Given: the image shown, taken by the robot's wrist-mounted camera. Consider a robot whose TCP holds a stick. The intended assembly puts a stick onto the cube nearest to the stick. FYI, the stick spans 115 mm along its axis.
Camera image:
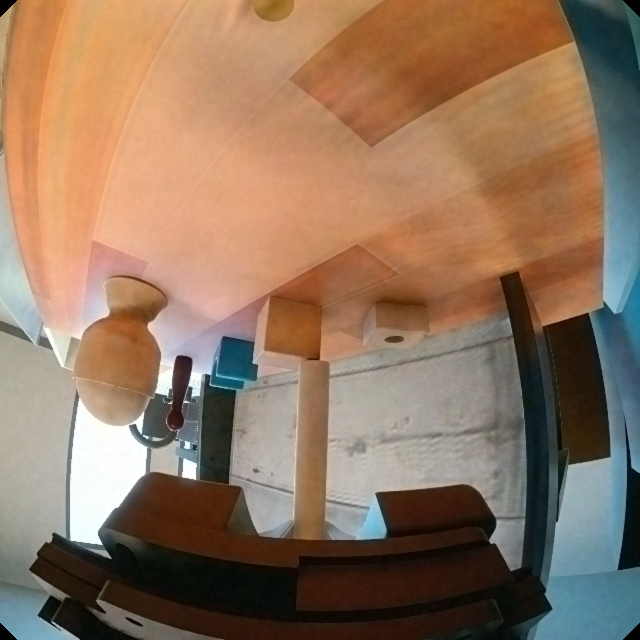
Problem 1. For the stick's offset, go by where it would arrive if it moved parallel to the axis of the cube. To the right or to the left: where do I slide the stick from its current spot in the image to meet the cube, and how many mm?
To the left, 15.6 mm
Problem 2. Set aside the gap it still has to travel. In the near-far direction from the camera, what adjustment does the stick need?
Move it farther from the camera.
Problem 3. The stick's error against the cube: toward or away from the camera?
Toward
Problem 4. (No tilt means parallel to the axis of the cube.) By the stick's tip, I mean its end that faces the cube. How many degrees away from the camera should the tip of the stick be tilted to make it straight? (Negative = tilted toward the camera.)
3.6°
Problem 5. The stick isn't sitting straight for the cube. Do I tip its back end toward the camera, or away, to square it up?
Toward
